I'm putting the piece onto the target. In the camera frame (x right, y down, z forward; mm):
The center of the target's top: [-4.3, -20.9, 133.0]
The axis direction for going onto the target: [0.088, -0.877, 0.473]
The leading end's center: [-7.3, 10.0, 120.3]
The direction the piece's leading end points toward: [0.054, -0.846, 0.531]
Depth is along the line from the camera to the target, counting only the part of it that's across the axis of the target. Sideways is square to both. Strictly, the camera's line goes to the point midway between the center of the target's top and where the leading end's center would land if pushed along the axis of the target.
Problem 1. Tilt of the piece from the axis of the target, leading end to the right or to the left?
left
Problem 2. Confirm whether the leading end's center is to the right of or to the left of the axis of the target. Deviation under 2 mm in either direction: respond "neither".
neither
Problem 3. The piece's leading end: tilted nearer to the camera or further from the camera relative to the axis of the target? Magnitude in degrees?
further, 4.0°
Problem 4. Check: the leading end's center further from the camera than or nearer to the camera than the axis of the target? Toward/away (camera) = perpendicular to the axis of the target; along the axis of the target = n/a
further
